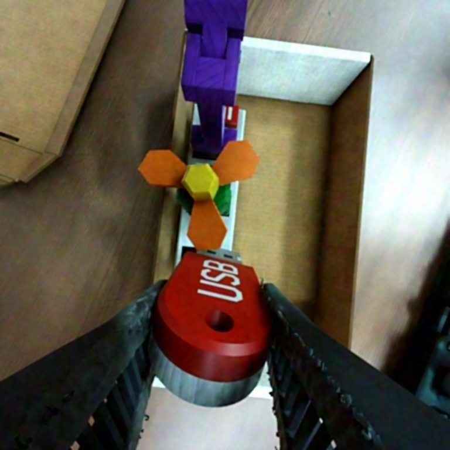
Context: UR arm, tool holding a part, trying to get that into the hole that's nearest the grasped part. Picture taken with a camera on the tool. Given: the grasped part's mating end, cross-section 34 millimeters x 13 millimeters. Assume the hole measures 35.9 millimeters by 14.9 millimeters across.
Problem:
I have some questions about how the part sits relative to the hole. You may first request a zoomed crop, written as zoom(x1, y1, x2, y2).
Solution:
zoom(70, 170, 300, 400)
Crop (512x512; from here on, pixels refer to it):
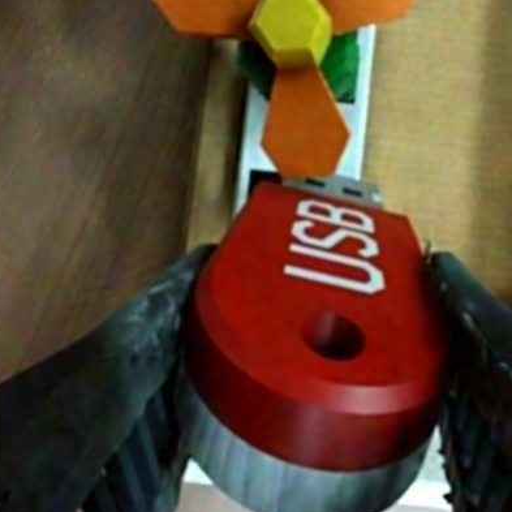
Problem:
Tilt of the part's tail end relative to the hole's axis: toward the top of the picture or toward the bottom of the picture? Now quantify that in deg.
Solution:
Down, 13°
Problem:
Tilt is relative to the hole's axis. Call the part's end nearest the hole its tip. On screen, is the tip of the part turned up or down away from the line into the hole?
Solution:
up
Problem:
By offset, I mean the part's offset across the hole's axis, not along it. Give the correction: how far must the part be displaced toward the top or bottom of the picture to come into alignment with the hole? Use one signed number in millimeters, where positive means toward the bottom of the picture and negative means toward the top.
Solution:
+7.3 mm
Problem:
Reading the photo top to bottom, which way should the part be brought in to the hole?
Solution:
Toward the bottom
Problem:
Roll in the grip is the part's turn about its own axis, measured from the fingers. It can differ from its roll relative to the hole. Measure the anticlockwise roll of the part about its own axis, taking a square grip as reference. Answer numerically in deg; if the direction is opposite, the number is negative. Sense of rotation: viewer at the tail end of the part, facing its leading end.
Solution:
-12
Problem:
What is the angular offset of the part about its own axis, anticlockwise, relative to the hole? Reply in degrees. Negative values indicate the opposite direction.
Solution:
-9
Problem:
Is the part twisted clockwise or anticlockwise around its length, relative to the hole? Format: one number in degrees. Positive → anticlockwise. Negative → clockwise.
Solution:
-9
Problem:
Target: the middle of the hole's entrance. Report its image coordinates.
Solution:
(295, 198)
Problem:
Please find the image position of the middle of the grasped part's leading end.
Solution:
(330, 187)
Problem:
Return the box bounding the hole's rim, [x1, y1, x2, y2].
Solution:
[249, 173, 342, 223]
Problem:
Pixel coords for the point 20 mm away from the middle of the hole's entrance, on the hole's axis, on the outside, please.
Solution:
(290, 205)
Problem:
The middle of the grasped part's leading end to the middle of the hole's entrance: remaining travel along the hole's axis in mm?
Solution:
Unclear from nearly end-on: roughly 8 to 28 mm. A side view would help.
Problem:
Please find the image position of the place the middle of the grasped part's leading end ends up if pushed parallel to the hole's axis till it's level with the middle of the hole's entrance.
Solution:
(331, 181)
